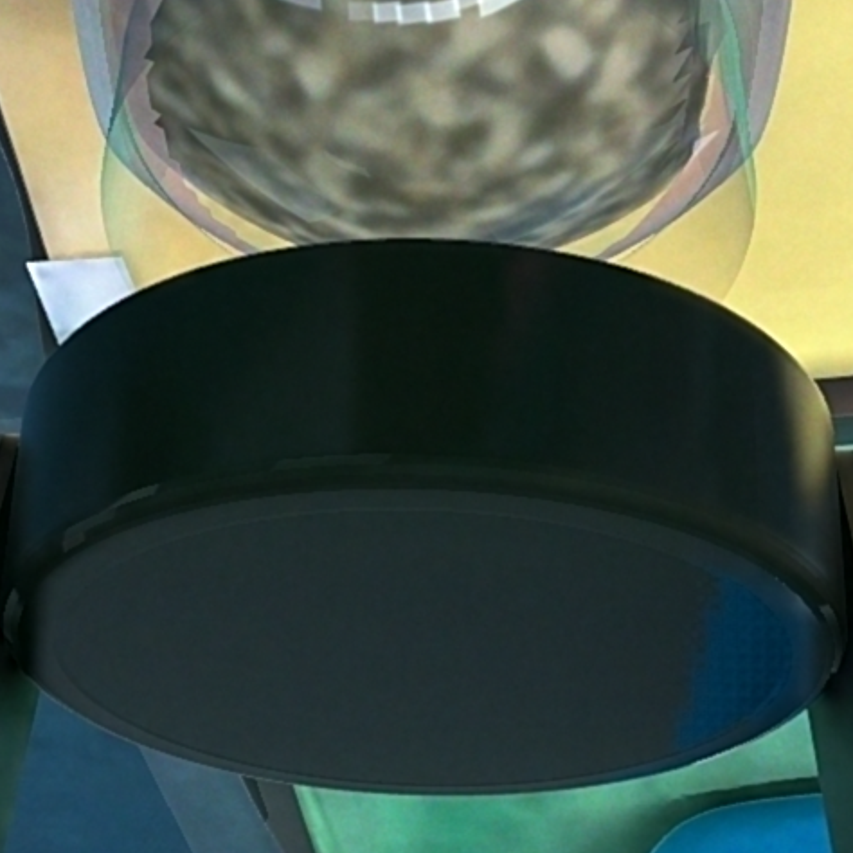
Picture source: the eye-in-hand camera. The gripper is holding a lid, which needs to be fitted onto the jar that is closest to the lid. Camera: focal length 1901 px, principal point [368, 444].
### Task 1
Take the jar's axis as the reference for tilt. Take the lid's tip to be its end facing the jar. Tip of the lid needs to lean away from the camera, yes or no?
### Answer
Yes

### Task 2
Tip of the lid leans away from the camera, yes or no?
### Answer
No
